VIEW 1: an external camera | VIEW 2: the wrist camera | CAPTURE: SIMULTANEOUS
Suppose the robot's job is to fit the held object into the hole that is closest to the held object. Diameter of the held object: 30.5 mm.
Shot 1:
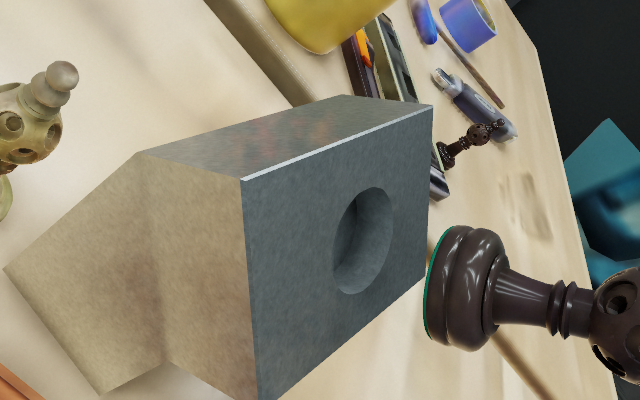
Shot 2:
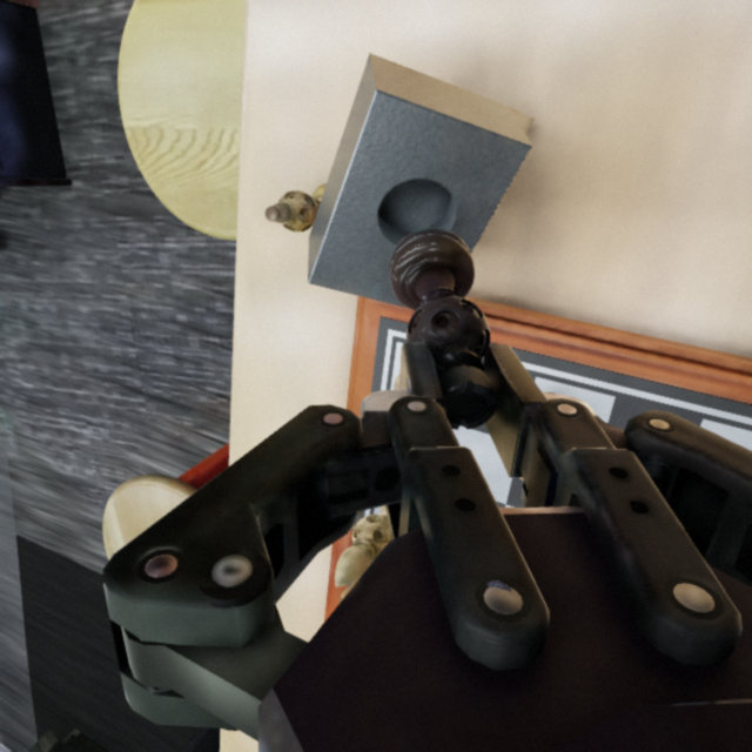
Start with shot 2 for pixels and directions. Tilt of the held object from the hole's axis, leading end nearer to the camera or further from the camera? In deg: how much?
Further, 6°

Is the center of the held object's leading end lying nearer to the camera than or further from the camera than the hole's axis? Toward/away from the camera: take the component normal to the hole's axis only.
Further

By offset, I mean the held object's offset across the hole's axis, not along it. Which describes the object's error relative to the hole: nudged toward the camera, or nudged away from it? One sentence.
It's nudged away from the camera.

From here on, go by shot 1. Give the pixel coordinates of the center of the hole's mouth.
(364, 241)

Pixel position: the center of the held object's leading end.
(445, 282)

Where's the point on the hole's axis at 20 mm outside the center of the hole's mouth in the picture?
(428, 259)

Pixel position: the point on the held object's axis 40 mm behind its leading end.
(621, 320)

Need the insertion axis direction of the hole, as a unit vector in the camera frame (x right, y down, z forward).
[-0.79, -0.21, 0.58]

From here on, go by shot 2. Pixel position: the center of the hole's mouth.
(416, 215)

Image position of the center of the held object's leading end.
(429, 263)

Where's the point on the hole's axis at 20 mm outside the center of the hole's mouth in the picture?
(423, 244)

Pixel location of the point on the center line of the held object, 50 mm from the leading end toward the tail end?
(449, 346)

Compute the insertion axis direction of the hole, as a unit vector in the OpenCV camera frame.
[-0.07, -0.72, 0.69]

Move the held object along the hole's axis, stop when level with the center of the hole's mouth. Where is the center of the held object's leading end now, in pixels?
(420, 224)

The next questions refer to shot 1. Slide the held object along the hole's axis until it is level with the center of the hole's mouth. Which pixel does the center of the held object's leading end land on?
(358, 254)
